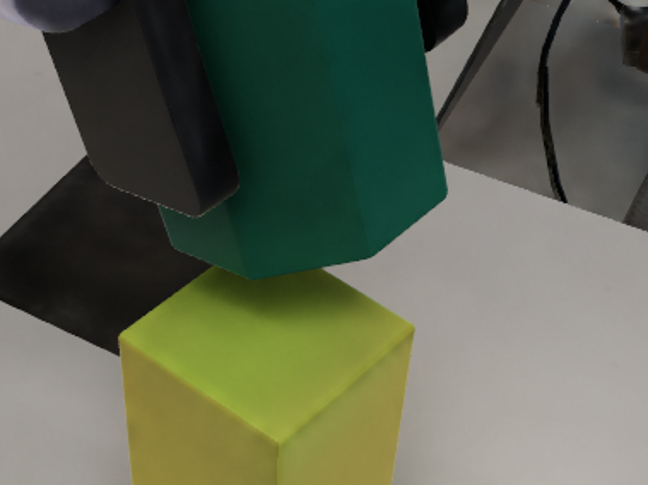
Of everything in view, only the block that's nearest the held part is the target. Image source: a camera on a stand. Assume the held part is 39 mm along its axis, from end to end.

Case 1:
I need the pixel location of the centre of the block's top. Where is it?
(268, 328)
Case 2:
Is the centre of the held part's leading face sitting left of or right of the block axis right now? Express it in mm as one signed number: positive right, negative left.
4.3
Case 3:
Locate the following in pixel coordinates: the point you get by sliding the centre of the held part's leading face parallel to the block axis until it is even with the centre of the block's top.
(303, 254)
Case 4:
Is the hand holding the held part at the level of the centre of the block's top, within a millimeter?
No
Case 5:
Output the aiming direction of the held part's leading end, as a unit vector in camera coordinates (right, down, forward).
[0.20, 0.69, 0.69]
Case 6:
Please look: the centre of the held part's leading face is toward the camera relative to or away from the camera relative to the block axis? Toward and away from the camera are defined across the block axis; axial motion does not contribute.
Away
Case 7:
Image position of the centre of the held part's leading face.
(306, 193)
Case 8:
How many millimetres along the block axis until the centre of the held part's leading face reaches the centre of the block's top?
10.9 mm
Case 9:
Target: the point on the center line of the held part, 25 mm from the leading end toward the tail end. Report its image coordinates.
(263, 24)
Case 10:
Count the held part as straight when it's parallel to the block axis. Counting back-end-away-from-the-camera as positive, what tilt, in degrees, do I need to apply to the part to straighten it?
-6 degrees
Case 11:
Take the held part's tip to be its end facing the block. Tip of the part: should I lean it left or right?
Left.
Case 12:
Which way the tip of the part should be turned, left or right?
It should be turned to the left.
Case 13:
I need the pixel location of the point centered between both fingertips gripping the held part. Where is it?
(298, 111)
